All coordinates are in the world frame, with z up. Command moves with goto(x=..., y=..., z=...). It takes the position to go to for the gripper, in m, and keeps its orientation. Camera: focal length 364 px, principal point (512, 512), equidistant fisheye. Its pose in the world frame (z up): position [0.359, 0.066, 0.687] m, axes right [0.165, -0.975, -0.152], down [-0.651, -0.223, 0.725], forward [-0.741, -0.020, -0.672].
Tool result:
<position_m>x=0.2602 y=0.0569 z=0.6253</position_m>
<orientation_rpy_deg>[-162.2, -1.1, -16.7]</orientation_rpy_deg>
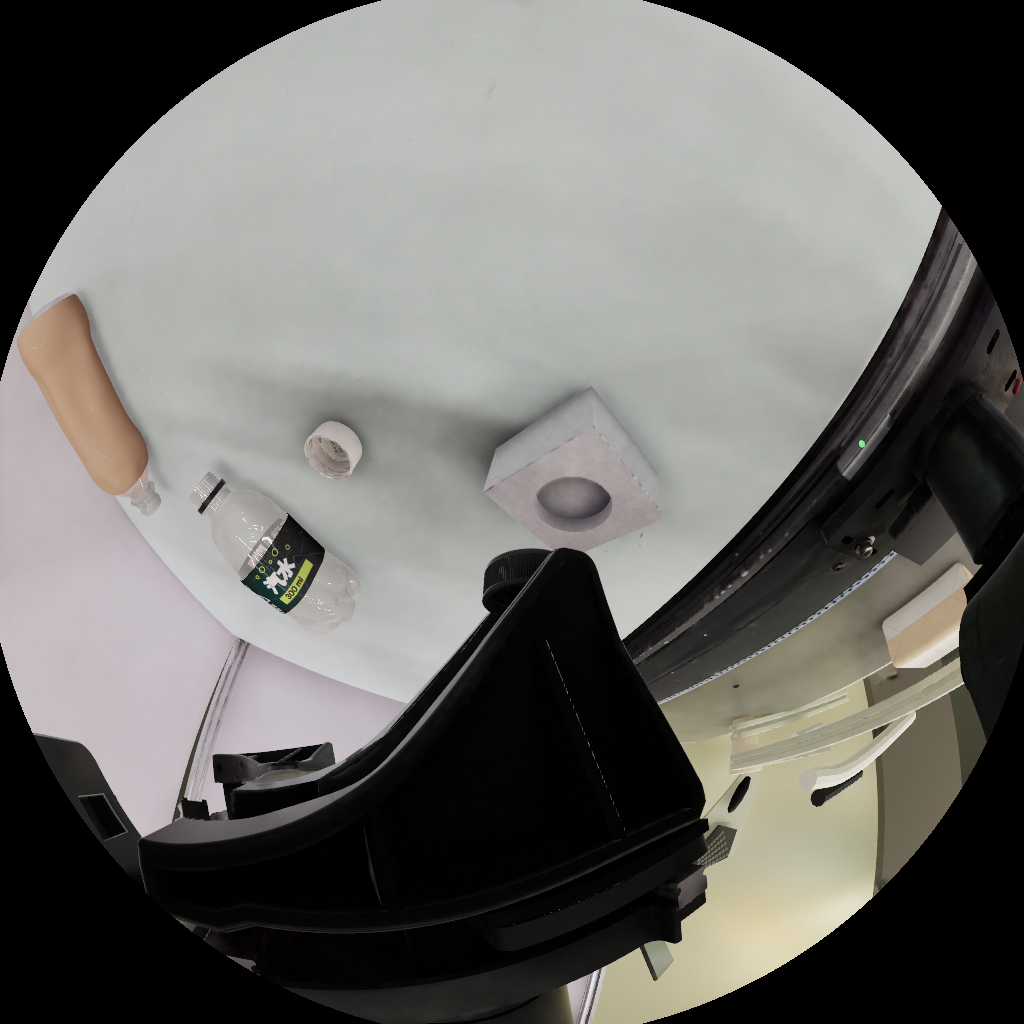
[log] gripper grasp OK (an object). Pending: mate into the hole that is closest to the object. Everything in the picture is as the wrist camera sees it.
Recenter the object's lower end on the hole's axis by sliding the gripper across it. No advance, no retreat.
goto(x=0.2560, y=0.0424, z=0.6253)
